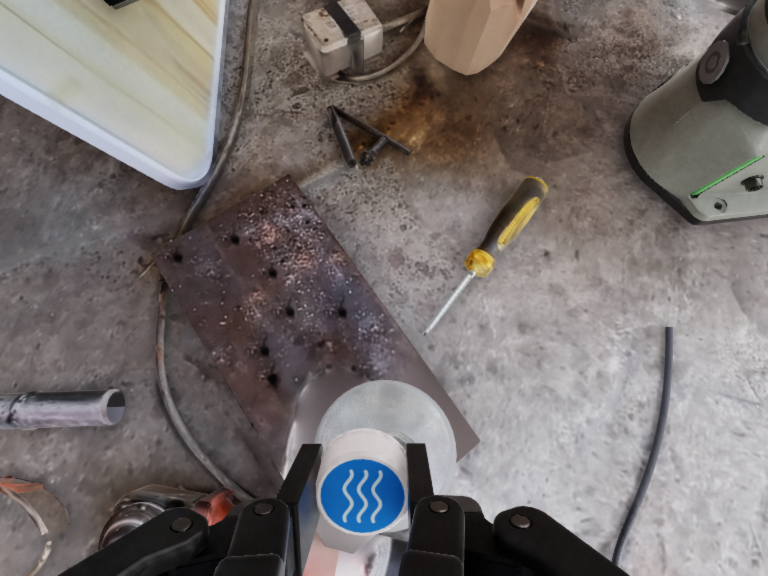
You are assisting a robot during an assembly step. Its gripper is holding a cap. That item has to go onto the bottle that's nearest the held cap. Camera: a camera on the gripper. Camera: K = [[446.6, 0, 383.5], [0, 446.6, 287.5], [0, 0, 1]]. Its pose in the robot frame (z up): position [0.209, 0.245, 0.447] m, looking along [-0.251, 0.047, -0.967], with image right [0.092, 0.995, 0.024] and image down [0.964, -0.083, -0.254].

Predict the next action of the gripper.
Tilt the cap's tail end 2.4° right and 26.7° up in the image, pivoting on its leading end. Move the cap 9.2 mm right. Then push it straight on.
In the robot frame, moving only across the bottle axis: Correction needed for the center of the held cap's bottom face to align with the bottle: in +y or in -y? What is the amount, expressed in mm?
+y, 9.1 mm
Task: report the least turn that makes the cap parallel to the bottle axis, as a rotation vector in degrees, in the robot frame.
[-5, -26, 0]
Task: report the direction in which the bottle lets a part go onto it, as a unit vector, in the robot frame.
[0.00, 0.00, -1.00]
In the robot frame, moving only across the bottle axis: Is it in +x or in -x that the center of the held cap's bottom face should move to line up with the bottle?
+x
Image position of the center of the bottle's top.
[390, 468]
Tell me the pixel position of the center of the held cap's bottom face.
[364, 469]
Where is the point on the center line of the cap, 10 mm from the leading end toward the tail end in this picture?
[362, 488]
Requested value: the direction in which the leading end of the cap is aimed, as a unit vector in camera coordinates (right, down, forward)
[0.02, -0.21, 0.98]
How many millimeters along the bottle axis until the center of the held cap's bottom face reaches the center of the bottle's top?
Unclear when looking along the axis: roughly 0 to 19 mm. A side view would help.
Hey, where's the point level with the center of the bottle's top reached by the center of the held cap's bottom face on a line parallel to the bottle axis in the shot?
[365, 466]
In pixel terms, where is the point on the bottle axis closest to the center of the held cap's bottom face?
[391, 472]
